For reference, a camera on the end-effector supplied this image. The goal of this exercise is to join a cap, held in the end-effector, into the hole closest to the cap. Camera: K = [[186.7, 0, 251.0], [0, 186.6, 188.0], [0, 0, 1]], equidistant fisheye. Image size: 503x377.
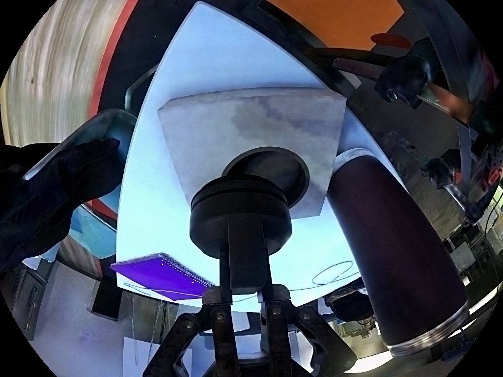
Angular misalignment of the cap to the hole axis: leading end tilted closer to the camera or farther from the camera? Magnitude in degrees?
closer, 11 degrees

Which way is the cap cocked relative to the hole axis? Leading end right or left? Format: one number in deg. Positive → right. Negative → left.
1

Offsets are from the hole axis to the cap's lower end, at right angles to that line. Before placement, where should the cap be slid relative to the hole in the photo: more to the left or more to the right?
It should be slid more to the right.

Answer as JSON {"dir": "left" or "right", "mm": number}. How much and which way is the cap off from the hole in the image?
{"dir": "left", "mm": 25.2}

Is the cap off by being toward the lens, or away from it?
Toward the lens, 10.0 mm.

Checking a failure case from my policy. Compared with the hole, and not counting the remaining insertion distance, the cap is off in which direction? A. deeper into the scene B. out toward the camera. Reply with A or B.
B

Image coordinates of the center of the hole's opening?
[265, 187]

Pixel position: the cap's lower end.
[239, 202]

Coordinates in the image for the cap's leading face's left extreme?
[199, 206]

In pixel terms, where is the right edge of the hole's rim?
[305, 181]

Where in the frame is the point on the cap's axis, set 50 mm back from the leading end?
[243, 261]

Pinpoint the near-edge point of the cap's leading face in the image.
[231, 174]

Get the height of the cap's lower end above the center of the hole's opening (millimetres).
25.0 mm

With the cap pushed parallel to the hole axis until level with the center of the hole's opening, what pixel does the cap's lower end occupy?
[238, 183]
